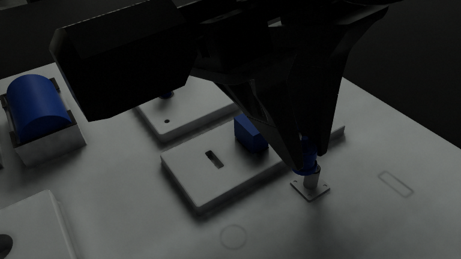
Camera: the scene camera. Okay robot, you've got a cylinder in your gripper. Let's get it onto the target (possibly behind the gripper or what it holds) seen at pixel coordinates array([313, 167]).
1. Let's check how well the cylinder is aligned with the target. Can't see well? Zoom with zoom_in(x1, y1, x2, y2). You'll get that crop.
zoom_in(250, 110, 350, 210)
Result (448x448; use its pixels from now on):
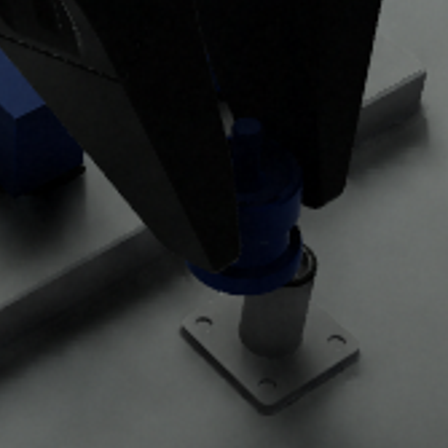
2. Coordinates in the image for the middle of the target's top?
(284, 259)
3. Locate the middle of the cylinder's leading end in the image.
(242, 254)
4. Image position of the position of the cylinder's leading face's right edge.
(301, 263)
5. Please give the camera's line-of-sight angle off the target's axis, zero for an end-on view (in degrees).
42°
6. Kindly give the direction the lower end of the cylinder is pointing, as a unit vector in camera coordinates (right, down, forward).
[0.11, 0.75, 0.65]
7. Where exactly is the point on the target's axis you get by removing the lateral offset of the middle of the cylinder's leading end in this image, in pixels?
(286, 246)
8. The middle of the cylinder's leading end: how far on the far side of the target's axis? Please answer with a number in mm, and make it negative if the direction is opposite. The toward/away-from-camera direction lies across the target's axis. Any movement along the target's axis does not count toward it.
-3
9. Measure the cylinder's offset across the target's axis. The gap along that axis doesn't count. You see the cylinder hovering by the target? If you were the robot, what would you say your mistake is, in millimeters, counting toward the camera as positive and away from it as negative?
+3 mm
